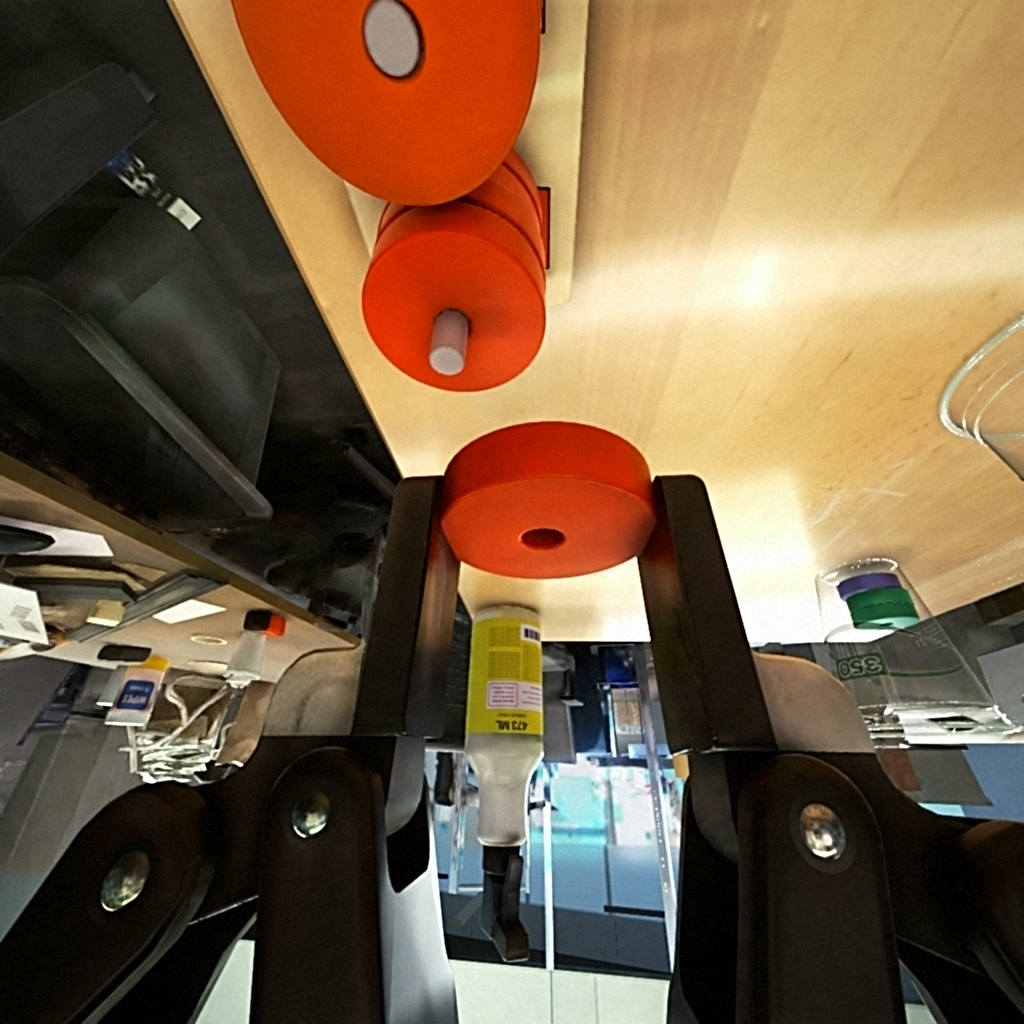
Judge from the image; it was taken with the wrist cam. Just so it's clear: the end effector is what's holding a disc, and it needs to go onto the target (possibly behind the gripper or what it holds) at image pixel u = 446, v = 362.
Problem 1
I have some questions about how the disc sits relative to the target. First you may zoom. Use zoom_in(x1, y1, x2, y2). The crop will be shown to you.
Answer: zoom_in(350, 300, 690, 640)
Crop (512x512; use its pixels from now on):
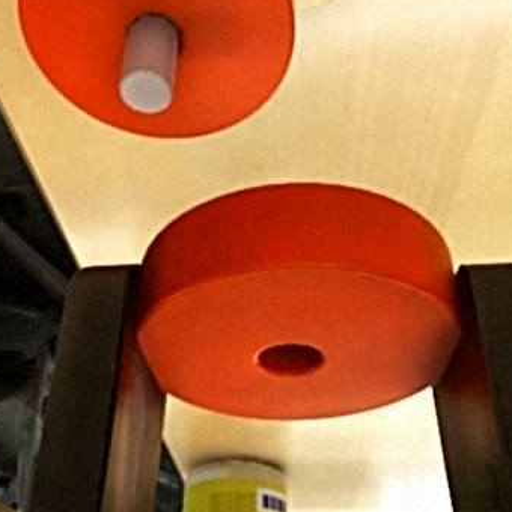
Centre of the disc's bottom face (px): (293, 285)
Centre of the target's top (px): (145, 94)
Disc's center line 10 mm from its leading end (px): (296, 358)
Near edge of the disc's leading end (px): (318, 179)
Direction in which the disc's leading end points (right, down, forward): [0.01, -0.86, 0.51]
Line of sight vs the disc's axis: 56 degrees
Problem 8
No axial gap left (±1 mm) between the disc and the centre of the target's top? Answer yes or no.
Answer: No
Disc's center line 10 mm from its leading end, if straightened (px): (295, 359)
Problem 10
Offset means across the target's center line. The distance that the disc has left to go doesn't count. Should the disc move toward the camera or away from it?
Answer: toward
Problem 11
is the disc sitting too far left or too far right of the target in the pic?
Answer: too far right
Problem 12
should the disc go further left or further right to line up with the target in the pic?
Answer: further left
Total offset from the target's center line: 20.7 mm
